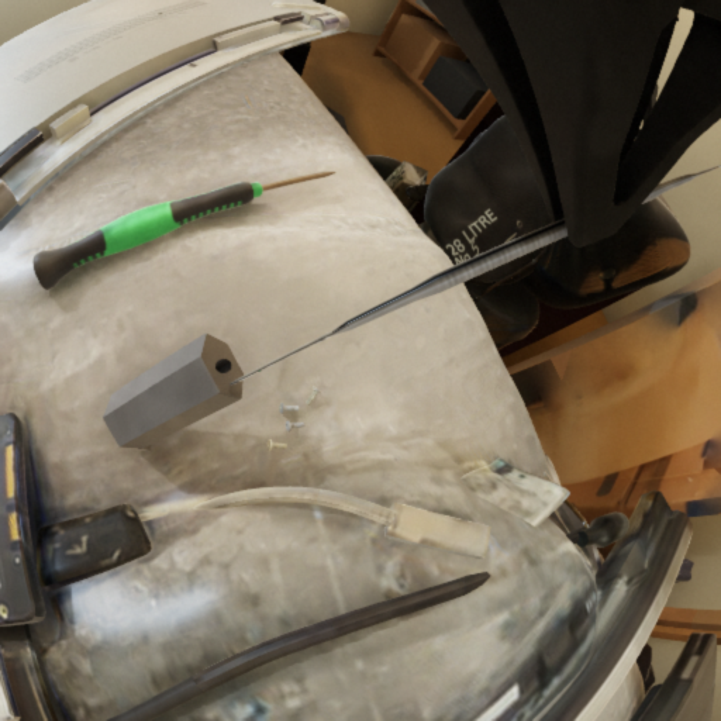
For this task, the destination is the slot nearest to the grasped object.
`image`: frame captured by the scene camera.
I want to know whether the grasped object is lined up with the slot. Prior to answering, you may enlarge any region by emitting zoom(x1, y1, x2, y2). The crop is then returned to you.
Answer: zoom(170, 300, 330, 460)
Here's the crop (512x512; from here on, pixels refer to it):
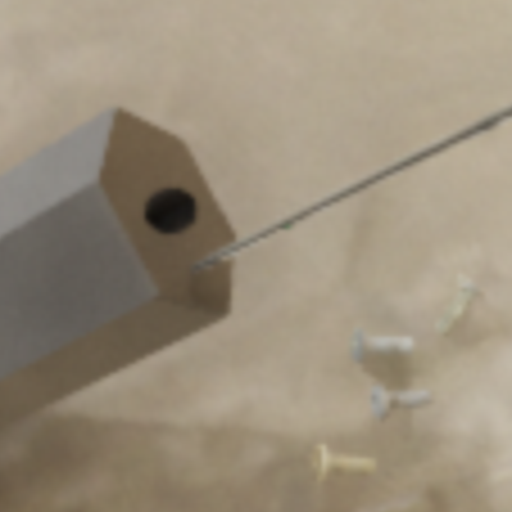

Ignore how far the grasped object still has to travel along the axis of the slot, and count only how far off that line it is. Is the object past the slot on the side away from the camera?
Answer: No

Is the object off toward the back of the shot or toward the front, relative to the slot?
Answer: Toward the front

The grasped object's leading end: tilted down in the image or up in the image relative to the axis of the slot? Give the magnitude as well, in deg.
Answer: 0°

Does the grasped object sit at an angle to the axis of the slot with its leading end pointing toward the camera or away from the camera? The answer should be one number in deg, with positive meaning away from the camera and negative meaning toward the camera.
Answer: 0

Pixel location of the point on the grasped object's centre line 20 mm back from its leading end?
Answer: (417, 156)

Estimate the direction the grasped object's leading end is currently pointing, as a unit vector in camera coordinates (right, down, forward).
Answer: [-0.90, 0.42, 0.14]

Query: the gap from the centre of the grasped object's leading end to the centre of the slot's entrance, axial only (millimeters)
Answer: 0.5 mm

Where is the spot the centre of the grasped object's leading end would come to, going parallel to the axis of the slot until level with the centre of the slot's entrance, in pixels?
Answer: (189, 271)
